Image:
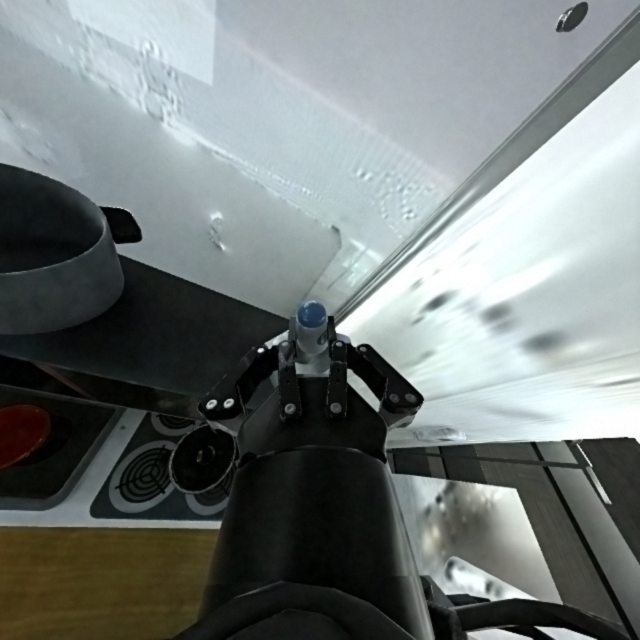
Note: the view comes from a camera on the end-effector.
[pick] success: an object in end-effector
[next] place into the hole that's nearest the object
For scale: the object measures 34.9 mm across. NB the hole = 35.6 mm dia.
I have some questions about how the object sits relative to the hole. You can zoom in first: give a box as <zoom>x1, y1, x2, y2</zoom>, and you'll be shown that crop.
<zoom>240, 250, 360, 370</zoom>
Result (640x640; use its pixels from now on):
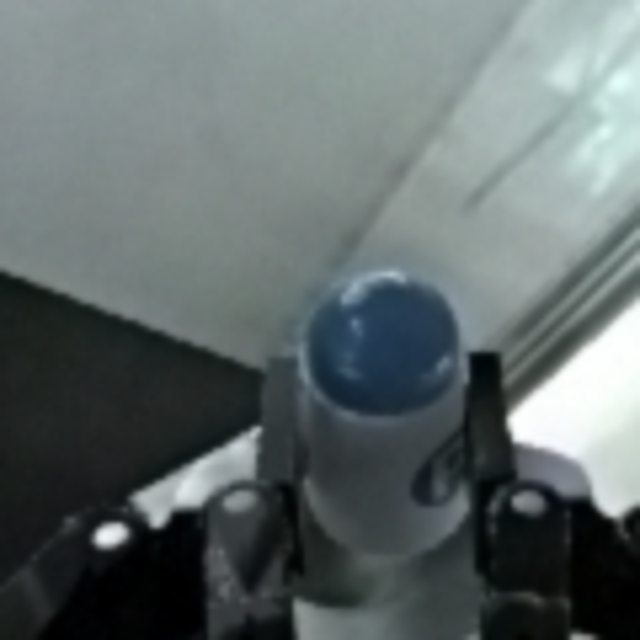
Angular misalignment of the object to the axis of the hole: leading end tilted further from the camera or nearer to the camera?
Further
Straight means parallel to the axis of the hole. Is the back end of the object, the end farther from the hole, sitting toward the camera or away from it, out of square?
Toward the camera
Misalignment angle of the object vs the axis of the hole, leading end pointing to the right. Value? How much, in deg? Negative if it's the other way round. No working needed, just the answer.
+1
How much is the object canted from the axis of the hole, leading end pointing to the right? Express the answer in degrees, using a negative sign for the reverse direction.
+1
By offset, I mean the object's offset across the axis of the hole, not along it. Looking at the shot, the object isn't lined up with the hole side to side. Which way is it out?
Right
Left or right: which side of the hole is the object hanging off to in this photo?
right
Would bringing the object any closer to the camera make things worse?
No
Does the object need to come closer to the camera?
Yes.
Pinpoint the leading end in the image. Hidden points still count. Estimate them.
[390, 488]
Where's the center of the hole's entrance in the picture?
[344, 534]
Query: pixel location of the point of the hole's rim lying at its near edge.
[346, 608]
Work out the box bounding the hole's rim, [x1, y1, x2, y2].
[260, 468, 428, 608]
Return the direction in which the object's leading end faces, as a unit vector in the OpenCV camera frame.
[0.00, 0.62, 0.79]
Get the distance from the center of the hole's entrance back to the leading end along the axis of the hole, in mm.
6.3 mm
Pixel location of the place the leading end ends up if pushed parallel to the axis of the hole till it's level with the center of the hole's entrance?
[390, 506]
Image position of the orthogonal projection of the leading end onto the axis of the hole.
[343, 516]
